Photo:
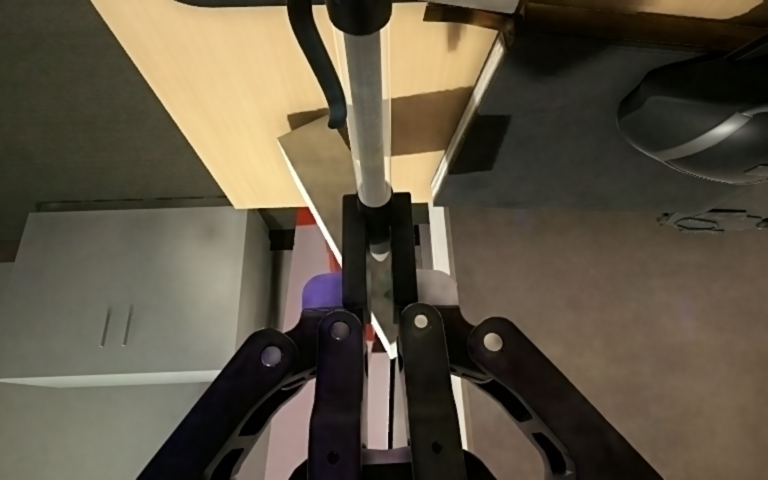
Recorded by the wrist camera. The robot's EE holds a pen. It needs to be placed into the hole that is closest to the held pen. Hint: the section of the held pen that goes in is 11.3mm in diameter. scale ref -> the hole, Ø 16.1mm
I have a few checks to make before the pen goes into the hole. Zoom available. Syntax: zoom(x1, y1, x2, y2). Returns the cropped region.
zoom(300, 210, 430, 340)
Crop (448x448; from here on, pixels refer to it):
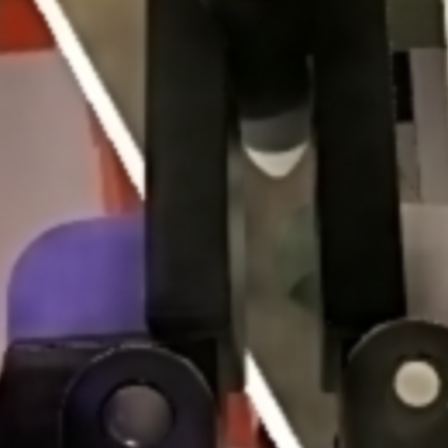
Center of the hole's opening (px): [333, 255]
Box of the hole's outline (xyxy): [272, 198, 394, 315]
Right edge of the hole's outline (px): [394, 252]
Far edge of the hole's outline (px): [329, 197]
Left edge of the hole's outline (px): [271, 259]
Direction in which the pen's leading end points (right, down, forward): [0.02, 0.38, 0.93]
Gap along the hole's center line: 25.0 mm
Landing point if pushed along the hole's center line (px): [284, 226]

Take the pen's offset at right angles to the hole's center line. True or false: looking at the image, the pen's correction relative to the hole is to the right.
True

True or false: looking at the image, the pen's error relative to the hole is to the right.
False

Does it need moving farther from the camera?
No.

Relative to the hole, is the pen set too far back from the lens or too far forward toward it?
Too far back from the lens, 4.5 mm.
